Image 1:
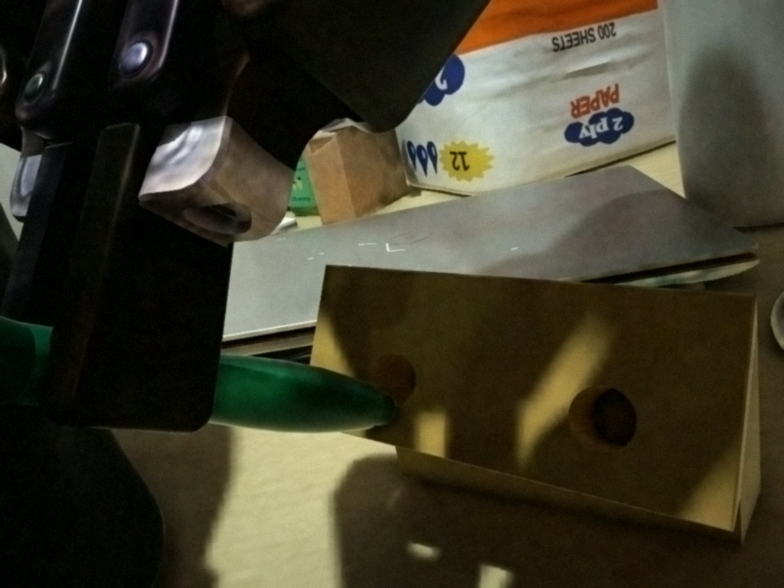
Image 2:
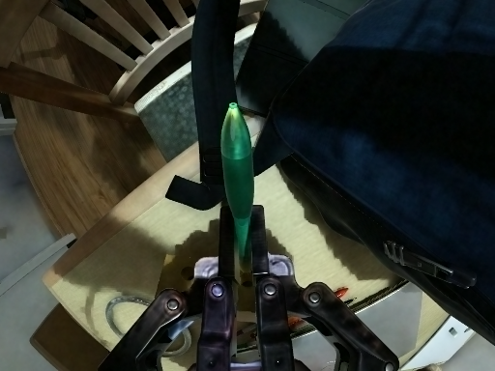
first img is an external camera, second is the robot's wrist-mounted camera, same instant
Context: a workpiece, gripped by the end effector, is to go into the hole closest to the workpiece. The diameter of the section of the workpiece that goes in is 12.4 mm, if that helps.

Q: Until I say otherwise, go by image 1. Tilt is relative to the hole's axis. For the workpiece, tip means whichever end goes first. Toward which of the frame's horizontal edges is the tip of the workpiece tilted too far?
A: Toward the bottom edge

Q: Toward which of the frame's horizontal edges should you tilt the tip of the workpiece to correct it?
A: Toward the top edge

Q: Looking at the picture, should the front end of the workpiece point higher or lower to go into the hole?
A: higher

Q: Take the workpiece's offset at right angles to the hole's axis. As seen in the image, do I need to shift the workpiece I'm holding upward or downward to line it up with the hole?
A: upward
